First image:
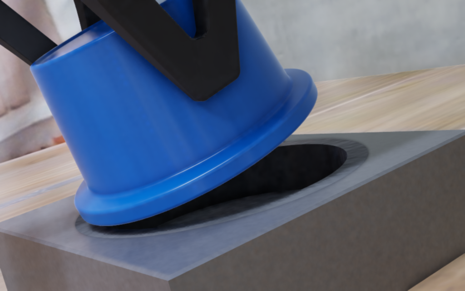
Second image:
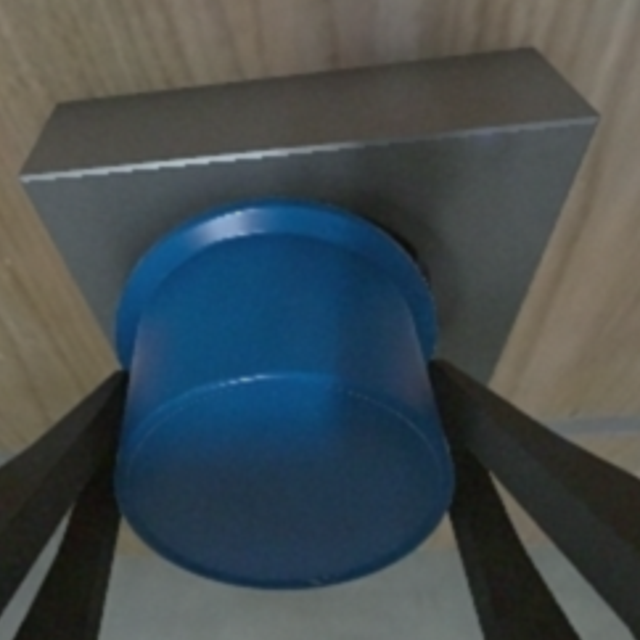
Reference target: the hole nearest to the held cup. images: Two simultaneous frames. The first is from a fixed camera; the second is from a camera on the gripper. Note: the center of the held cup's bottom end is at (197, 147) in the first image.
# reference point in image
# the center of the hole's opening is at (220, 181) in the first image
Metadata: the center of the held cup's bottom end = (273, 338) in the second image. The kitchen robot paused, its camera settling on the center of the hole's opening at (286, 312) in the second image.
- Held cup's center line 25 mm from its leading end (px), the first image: (158, 77)
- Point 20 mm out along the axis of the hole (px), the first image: (205, 122)
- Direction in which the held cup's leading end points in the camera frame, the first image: [0.45, 0.84, 0.30]
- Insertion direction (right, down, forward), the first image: [0.24, 0.96, 0.17]
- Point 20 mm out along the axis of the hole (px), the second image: (290, 373)
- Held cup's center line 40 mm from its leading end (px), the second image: (280, 472)
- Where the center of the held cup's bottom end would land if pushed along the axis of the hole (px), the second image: (271, 297)
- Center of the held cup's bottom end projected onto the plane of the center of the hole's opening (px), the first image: (208, 189)
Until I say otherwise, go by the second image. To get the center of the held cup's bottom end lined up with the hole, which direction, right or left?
Right
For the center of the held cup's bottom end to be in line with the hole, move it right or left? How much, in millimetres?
Right, 4.0 mm
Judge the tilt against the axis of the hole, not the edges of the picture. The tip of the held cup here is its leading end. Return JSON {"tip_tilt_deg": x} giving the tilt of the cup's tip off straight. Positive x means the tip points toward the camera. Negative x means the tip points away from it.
{"tip_tilt_deg": -16}
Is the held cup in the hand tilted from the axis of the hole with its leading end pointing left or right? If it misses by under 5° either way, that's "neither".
neither
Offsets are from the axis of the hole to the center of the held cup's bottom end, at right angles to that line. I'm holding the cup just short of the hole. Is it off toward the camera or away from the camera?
It's off toward the camera.
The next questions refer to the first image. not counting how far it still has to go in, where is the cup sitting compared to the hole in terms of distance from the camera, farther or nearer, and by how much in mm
nearer, 7.2 mm
